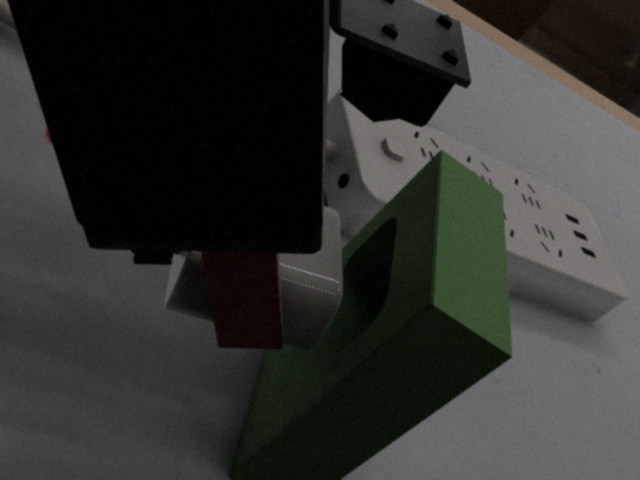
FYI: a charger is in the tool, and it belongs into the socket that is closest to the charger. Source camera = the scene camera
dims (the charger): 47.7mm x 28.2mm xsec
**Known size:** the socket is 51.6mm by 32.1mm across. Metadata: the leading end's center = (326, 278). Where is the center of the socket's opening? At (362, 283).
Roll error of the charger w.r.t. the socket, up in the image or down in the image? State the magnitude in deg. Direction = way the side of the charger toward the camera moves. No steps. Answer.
Up, 1.8°
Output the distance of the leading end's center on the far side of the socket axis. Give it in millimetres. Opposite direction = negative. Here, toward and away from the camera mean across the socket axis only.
+3.9
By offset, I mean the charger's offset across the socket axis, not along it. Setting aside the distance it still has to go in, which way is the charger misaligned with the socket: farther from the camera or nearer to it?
Farther
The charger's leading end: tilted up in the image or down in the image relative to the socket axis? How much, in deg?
Up, 14.6°
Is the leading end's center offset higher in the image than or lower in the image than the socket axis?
Lower
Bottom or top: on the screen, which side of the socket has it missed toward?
bottom
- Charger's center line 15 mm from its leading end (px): (284, 265)
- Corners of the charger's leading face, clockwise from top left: (341, 204), (346, 303), (310, 359), (310, 258)
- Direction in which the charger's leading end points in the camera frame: [0.92, 0.30, 0.27]
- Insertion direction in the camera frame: [0.81, 0.53, 0.25]
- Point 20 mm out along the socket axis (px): (312, 251)
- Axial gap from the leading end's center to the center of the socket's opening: 10.0 mm
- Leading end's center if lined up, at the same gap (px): (337, 268)
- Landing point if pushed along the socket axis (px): (351, 294)
